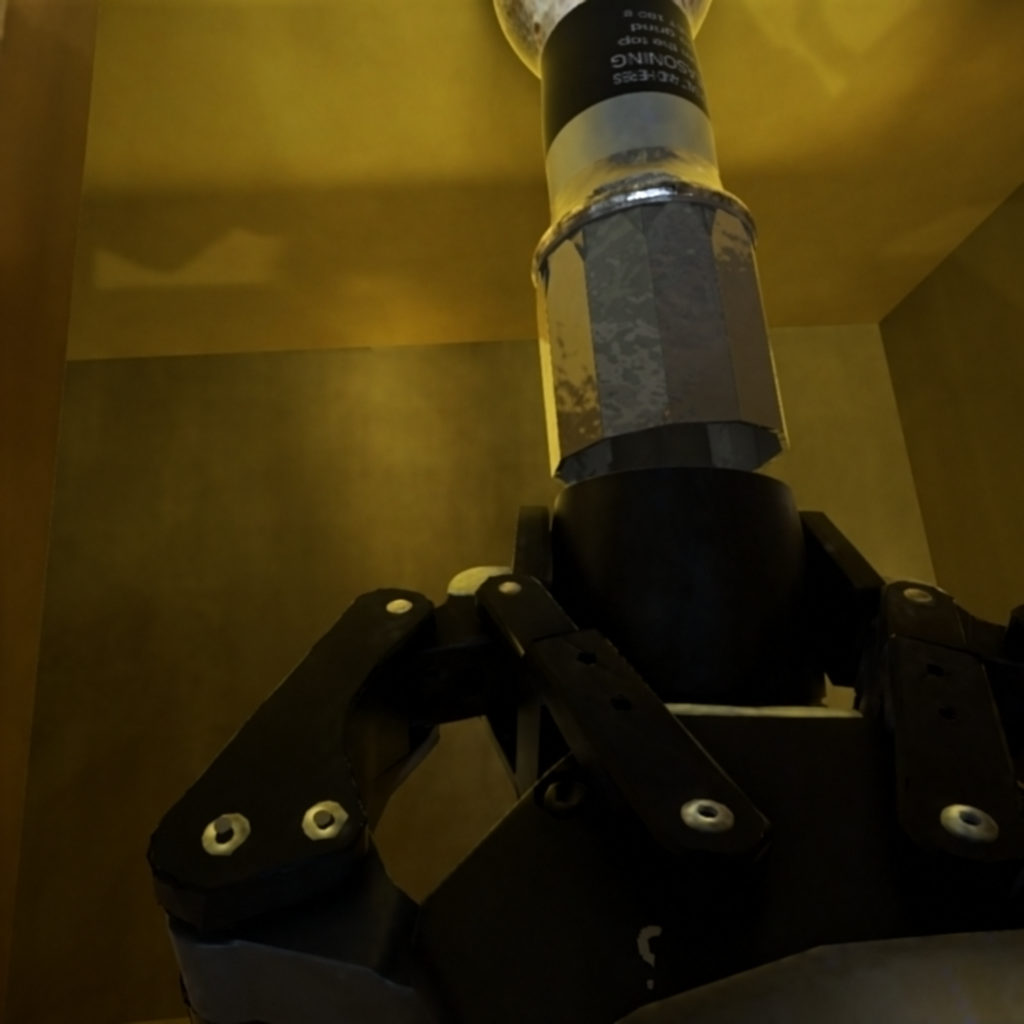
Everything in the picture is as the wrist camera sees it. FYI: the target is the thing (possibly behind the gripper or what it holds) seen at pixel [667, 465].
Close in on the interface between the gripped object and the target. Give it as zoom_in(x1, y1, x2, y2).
zoom_in(330, 280, 830, 780)
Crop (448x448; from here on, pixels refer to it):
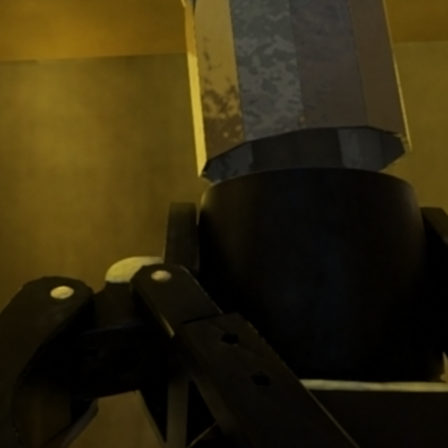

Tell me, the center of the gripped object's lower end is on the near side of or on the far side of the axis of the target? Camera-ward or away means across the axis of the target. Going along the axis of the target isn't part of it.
far side

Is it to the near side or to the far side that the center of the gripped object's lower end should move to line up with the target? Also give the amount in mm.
near side, 6.2 mm
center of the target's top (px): (302,165)
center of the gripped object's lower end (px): (305,195)
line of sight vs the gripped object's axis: 76°
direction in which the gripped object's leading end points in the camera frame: [0.02, -0.97, 0.23]
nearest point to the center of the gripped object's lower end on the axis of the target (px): (305,189)
